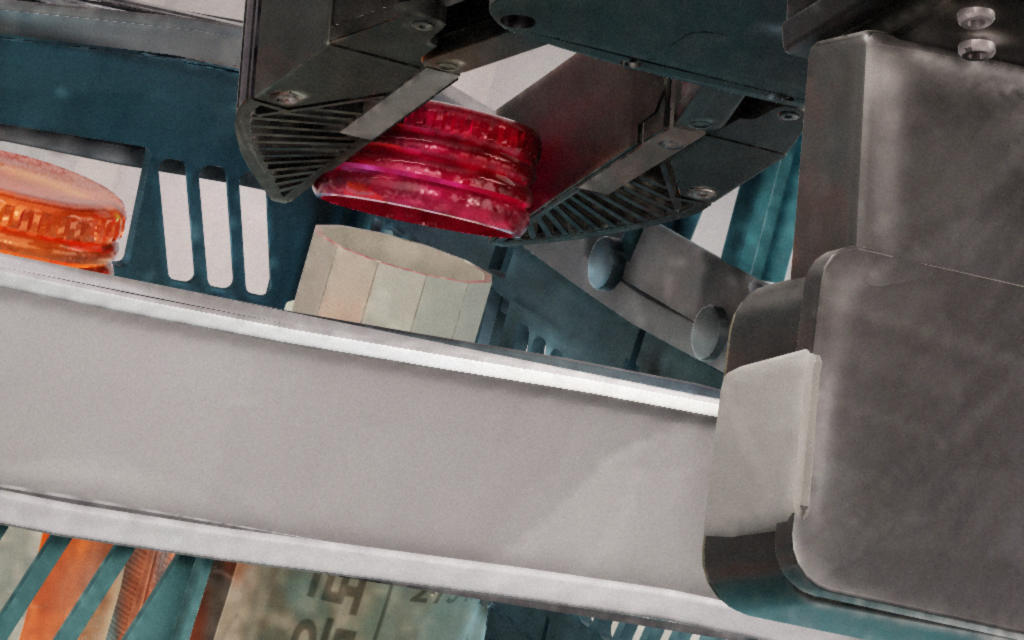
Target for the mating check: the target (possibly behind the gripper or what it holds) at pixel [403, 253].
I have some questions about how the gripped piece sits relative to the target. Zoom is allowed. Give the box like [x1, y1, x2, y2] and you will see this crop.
[220, 10, 580, 370]
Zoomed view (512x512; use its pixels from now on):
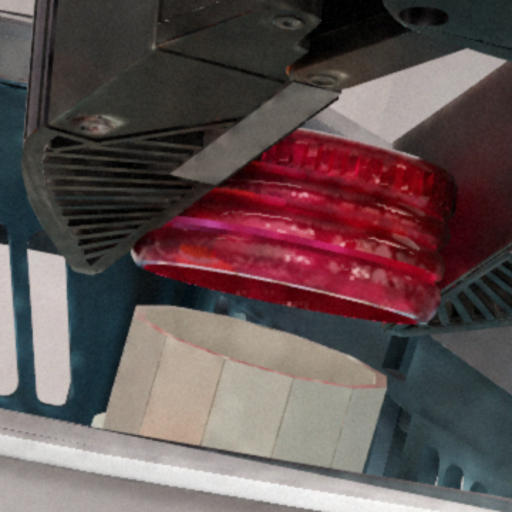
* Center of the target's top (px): (261, 345)
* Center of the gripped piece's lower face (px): (280, 296)
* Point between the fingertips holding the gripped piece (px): (246, 208)
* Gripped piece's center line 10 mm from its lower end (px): (296, 217)
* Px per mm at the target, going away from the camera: 1.3
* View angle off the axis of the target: 80°
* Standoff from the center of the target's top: 6.6 mm
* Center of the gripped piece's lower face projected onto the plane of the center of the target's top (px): (265, 347)
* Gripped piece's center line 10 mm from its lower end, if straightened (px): (302, 219)

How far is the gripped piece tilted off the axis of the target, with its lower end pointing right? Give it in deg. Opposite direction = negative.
4

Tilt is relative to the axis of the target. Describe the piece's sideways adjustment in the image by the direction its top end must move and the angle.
Right, 4°

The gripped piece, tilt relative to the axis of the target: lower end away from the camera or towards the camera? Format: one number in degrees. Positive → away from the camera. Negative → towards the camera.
-12
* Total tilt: 13°
